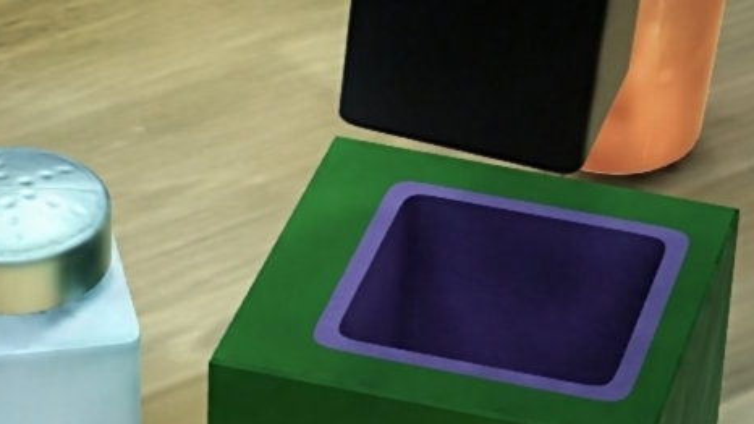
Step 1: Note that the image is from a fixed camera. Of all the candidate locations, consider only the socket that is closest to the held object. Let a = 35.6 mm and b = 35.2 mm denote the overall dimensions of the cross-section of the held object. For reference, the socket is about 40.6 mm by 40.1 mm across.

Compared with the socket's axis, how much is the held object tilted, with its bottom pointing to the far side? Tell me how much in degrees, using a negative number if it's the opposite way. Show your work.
Bottom at (485, 97)
10 mm back along its center line: (493, 36)
If it were straight, that would be at (489, 36)
The difference has a component of 0.7 px to the far side
At about 3.6 px/mm, that's 0.7 / 3.6 = 0.2 mm
Its tail end leans asin(0.2 / 10) = 1° that way, so its bottom points to the near side
So: -1
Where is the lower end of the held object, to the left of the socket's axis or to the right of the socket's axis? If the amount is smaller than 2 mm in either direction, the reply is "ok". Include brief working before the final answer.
Bottom at (485, 97), socket at (505, 286)
Gap along the axis ≈ 27.7 mm
Pushed straight in, it lands at (476, 257)
Its miss has a component of 30.6 px left
Scale that way ≈ 6.84 px/mm
Offset = 30.6 / 6.84 = 4.5 mm
So: Left
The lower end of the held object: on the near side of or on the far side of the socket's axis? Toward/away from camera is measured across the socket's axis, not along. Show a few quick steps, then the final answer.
Bottom at (485, 97), socket at (505, 286)
Gap along the axis ≈ 27.7 mm
Pushed straight in, it lands at (476, 257)
Its miss has a component of 27.5 px to the far side
Scale that way ≈ 3.83 px/mm
Offset = 27.5 / 3.83 = 7.2 mm
So: Far side
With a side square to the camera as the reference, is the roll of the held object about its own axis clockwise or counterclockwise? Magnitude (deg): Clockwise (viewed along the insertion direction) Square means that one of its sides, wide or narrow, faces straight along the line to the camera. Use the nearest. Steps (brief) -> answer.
Across its bottom, its midline runs from (366, 69) to (606, 124)
Square to the camera, that would run from (362, 80) to (609, 113)
So it's rolled about 11° clockwise
So: Clockwise, 11°
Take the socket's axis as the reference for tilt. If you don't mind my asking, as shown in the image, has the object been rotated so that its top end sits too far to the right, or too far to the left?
Its top end sits 4° too far to the right.
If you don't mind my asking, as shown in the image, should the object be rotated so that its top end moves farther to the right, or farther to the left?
Its top end should move 4° farther to the left.
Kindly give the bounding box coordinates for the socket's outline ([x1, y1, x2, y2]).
[332, 191, 670, 389]
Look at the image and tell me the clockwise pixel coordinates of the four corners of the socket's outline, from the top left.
(407, 191), (670, 239), (609, 389), (332, 336)
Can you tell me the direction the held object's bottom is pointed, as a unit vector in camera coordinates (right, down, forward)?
[-0.10, 0.83, 0.55]
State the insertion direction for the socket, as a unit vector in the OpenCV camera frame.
[-0.04, 0.82, 0.57]
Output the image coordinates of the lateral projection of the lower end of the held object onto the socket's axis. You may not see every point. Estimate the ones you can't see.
(515, 125)
